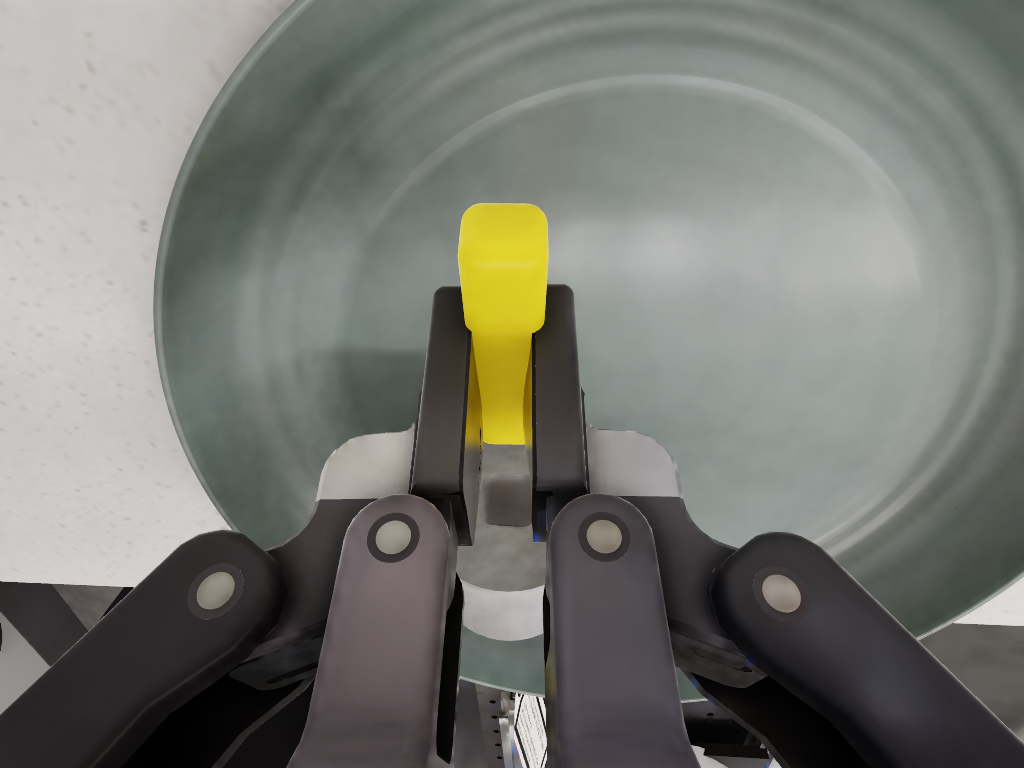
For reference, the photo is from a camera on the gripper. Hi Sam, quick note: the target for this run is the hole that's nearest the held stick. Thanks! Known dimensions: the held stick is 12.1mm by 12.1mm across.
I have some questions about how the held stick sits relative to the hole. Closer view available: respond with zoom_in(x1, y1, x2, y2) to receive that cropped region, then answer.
zoom_in(290, 190, 630, 530)
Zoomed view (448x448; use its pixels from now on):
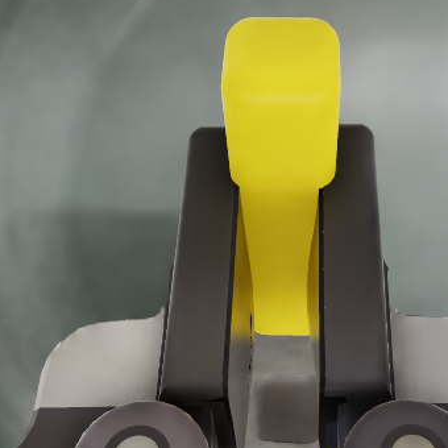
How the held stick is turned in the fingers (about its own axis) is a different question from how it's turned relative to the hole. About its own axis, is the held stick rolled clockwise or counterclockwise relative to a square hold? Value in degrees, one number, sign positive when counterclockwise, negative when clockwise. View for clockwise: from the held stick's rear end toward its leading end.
-1
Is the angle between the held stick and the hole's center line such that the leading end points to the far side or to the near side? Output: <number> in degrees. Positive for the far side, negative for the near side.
4
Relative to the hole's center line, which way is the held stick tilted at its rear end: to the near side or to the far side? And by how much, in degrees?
Near side, 4°
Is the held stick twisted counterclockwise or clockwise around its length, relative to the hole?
Counterclockwise
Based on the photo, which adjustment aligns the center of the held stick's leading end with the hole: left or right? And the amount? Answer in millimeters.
0.0 mm
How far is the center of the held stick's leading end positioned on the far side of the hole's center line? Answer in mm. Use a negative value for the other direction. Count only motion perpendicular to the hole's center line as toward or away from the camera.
2.5
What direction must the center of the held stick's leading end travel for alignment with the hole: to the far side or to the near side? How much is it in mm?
Near side, 2.5 mm
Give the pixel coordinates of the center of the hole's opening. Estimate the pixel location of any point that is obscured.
(288, 407)
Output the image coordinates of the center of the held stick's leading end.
(286, 307)
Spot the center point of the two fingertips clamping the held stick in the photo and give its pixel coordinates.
(284, 177)
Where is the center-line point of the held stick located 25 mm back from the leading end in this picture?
(284, 212)
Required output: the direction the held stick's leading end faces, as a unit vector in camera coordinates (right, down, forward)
[0.00, 0.56, 0.83]
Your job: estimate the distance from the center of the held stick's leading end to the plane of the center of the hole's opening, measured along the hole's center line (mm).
30.0 mm
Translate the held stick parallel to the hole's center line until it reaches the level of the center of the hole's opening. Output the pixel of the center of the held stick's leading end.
(288, 395)
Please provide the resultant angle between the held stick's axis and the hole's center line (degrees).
4°
